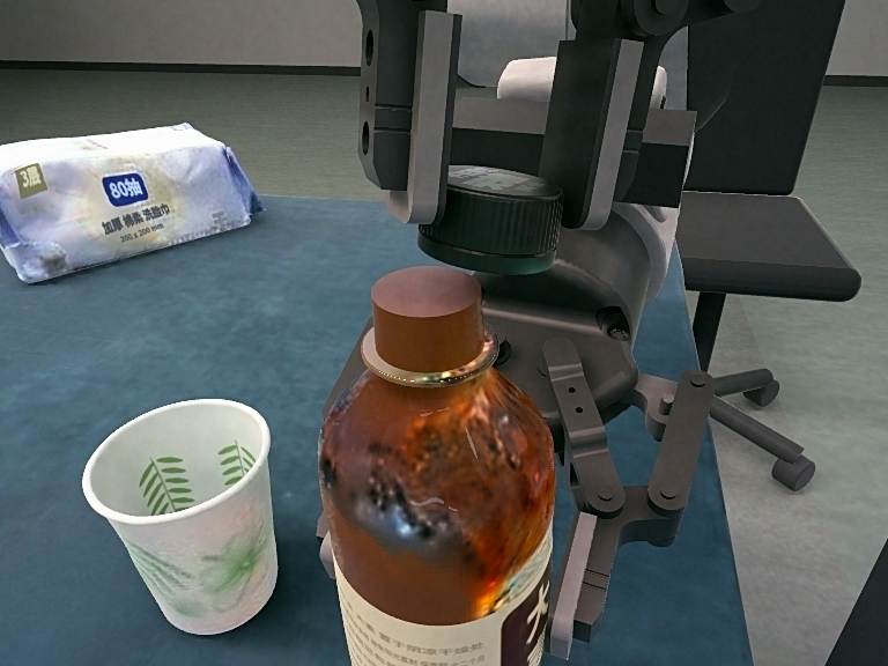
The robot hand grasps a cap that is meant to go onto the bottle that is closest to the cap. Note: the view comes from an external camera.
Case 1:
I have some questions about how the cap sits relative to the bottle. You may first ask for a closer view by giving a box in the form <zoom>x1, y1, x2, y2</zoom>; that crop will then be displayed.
<zoom>240, 0, 680, 440</zoom>
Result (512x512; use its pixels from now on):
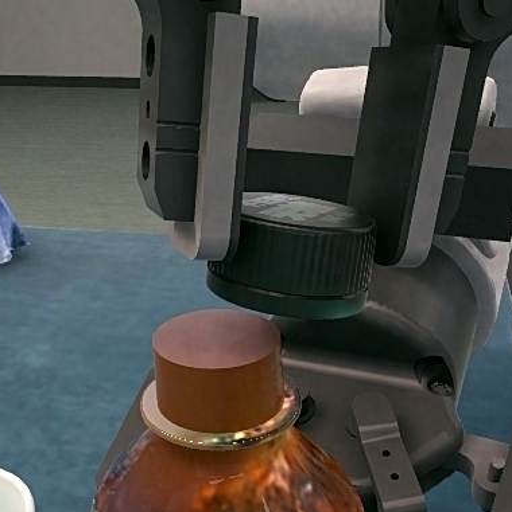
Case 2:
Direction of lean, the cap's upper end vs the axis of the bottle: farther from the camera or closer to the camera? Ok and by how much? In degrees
farther, 7°
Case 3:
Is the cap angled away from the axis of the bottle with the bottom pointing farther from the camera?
no
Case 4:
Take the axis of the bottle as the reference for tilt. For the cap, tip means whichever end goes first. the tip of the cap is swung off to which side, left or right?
left
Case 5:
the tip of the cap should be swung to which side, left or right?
right
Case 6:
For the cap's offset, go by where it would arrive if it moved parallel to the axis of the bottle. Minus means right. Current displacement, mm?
-13.3 mm
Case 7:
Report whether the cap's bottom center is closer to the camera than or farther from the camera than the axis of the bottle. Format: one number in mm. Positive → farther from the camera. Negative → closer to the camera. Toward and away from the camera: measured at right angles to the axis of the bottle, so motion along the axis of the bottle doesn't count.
2.3
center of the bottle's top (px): [216, 336]
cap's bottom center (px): [285, 291]
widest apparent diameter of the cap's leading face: 161 px
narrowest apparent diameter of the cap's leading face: 47 px
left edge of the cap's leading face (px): [205, 282]
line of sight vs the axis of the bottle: 63°
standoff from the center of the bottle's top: 8.3 mm
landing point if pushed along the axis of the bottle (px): [284, 330]
